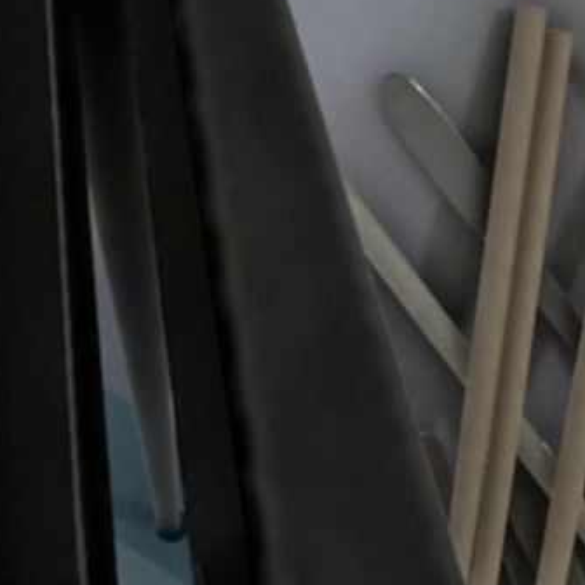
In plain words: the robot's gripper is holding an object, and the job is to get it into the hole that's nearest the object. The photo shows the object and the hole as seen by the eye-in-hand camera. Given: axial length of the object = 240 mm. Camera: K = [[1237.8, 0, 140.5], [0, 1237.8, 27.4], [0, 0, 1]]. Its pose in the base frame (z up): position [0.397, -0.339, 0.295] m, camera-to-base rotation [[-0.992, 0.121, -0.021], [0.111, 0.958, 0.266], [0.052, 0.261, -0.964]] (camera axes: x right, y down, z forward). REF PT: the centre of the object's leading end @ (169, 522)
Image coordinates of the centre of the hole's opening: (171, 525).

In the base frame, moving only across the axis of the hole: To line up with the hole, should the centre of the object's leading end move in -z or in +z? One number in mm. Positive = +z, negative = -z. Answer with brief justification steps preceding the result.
Move right ≈ 0.5 mm, along [-1.00, 0.00, -0.01]
Move away from the camera ≈ 0.1 mm, along [0.01, -0.44, -0.90]
z: 0.5 × -0.01 + 0.1 × -0.9 = -0.1 mm
Answer: -0.1

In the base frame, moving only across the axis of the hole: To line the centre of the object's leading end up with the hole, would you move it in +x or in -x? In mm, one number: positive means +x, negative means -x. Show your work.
Move right ≈ 0.5 mm, along [-1.00, 0.00, -0.01]
Move away from the camera ≈ 0.1 mm, along [0.01, -0.44, -0.90]
x: 0.5 × -1.0 + 0.1 × 0.01 = -0.5 mm
Answer: -0.5

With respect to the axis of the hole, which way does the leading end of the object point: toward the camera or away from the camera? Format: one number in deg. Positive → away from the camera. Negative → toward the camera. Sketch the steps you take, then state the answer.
If it were straight, the object would be seen about 27° from end-on
It's seen about 13° from end-on
Its tail end leans 27 - 13 = 14° toward the camera, so its leading end points away from the camera
Answer: 14

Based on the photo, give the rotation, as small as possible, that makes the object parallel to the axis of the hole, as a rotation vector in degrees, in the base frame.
[13, 0, 0]

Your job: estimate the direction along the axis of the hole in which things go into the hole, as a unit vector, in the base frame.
[0.00, 0.90, -0.44]

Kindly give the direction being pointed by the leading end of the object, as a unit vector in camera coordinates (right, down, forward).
[0.05, 0.57, 0.82]

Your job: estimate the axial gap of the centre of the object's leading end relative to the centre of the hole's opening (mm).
1.6

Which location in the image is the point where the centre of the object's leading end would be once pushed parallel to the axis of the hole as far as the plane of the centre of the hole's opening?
(169, 526)
